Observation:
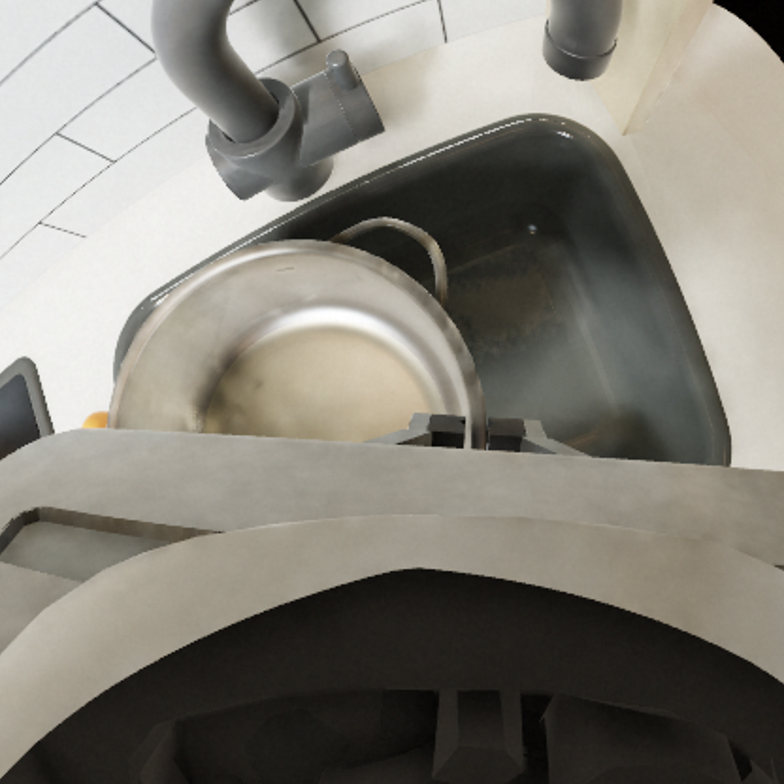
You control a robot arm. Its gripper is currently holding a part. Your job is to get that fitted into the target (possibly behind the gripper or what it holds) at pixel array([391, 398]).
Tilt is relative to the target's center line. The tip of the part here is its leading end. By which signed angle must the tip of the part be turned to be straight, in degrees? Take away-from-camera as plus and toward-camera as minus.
-5°
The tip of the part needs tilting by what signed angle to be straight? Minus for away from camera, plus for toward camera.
+5°
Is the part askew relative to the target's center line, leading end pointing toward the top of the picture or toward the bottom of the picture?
down
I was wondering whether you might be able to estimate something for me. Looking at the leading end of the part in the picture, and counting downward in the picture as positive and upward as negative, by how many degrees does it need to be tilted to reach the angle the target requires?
-8°
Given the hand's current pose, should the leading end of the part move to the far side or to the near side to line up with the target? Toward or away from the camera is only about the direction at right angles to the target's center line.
near side
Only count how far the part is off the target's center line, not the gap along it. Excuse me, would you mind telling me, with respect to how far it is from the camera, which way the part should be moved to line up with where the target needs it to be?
Nearer the camera
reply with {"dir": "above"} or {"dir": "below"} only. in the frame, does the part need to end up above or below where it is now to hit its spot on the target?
{"dir": "above"}
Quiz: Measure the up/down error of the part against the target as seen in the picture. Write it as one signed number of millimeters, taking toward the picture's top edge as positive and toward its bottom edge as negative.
-11 mm
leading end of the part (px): (319, 445)
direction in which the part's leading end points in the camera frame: [0.11, 0.01, 0.99]
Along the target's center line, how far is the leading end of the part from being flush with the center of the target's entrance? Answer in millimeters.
Can't tell exactly from nearly end-on: about 2 to 23 mm. A look from the side would help.
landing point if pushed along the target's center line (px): (326, 443)
